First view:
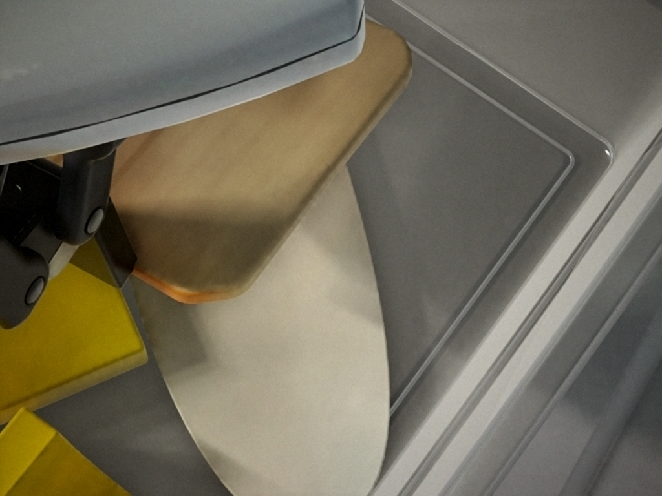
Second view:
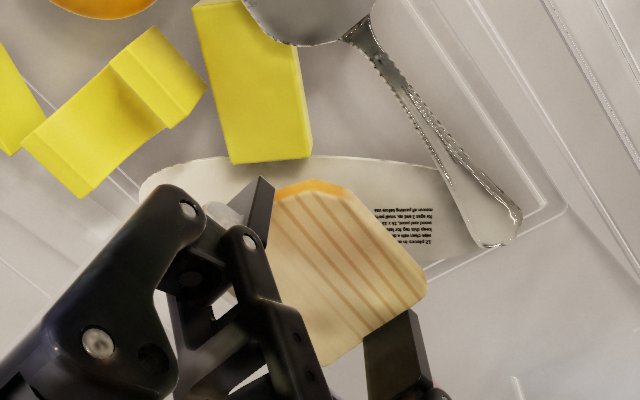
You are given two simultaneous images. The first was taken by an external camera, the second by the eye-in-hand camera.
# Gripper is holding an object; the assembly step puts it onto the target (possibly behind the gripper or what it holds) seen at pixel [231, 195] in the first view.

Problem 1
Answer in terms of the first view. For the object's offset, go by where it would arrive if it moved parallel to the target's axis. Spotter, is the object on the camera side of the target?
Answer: No
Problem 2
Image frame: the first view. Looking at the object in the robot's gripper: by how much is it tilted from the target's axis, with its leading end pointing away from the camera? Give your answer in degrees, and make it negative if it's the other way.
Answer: -1.3
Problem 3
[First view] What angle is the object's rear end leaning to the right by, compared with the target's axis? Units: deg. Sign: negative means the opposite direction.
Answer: -0.2
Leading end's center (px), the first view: (205, 120)
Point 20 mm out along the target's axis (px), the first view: (227, 166)
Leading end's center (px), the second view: (316, 267)
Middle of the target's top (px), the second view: (315, 212)
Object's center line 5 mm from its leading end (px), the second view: (315, 276)
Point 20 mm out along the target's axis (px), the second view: (310, 240)
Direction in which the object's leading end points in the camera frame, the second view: [0.07, -0.53, 0.85]
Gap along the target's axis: 40 mm
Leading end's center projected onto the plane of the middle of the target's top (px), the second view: (325, 207)
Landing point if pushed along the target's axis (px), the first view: (214, 180)
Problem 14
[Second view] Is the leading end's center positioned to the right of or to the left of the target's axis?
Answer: Right
